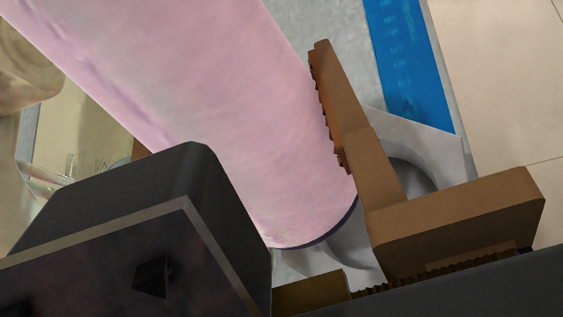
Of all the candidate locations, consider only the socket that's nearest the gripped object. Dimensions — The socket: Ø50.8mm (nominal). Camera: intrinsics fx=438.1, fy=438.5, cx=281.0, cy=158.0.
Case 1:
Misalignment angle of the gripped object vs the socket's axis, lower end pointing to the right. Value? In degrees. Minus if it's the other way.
1
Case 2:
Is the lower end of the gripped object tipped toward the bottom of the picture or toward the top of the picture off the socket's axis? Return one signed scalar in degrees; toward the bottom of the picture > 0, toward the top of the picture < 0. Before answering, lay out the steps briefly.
Lower end at (298, 186)
50 mm back along its center line: (227, 105)
If it were straight, that would be at (228, 131)
The difference has a component of 28.3 px toward the top of the picture
At about 3.44 px/mm, that's 28.3 / 3.44 = 8.2 mm
Its top leans asin(8.2 / 50) = 9° that way, so its lower end points toward the bottom of the picture
So: 9
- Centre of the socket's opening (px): (368, 201)
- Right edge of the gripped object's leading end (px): (363, 177)
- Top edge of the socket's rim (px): (363, 139)
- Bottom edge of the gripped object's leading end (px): (294, 251)
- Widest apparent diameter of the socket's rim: 136 px
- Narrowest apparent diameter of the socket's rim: 130 px
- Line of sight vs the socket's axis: 19 degrees
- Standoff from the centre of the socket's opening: 21.1 mm
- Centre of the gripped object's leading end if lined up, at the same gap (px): (354, 185)
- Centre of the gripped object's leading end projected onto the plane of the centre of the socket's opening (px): (316, 201)
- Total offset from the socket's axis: 20.4 mm
